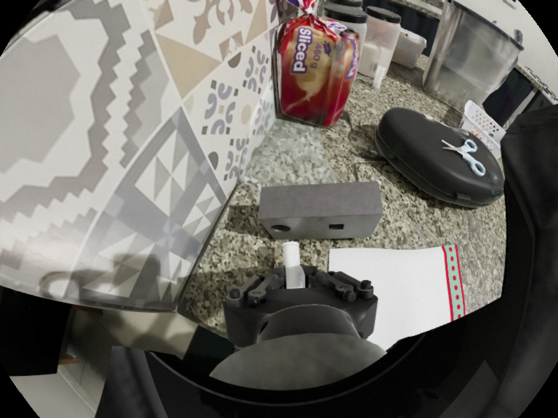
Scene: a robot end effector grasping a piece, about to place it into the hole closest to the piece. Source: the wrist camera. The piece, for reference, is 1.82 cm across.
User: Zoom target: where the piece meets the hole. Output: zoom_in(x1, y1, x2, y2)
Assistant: zoom_in(240, 220, 340, 320)
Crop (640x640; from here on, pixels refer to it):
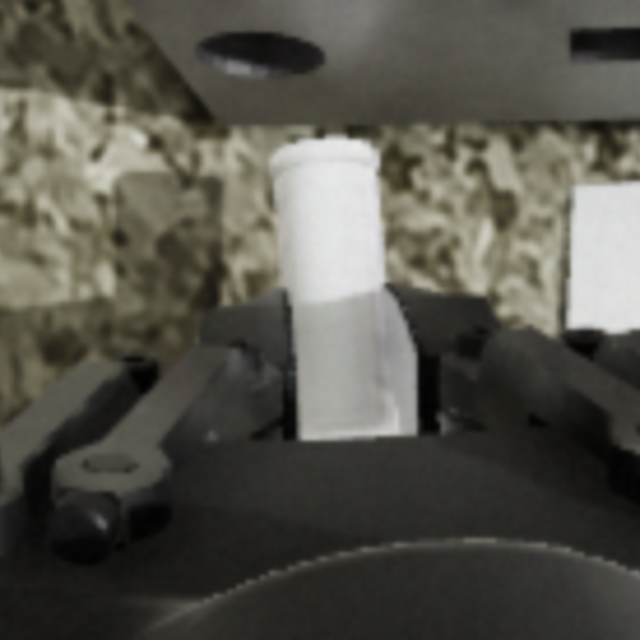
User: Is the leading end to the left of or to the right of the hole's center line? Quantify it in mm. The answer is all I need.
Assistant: right, 11.8 mm
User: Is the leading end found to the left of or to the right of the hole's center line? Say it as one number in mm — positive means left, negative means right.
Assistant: -11.8
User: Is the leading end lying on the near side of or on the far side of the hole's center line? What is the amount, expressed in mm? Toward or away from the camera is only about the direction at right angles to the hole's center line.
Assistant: Unclear from this view: somewhere between 3.0 mm to the near side and 8.0 mm to the far side. I'd look again from closer, or from another side.
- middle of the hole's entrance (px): (260, 55)
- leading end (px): (323, 153)
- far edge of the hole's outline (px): (260, 77)
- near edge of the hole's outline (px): (259, 31)
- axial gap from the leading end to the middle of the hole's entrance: 16.4 mm
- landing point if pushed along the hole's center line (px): (327, 63)
